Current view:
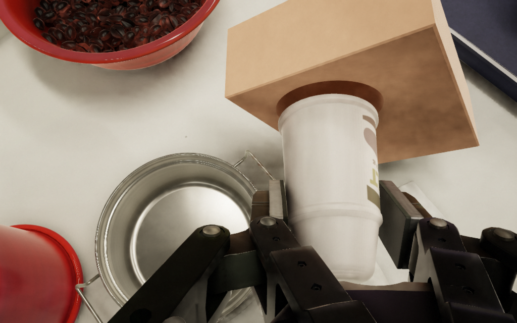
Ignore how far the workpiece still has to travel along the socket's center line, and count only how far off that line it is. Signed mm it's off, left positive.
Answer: 1.0 mm

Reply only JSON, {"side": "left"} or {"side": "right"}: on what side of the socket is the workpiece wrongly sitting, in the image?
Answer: {"side": "left"}

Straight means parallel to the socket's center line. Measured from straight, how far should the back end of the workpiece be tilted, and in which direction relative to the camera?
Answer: 6°, away from the camera
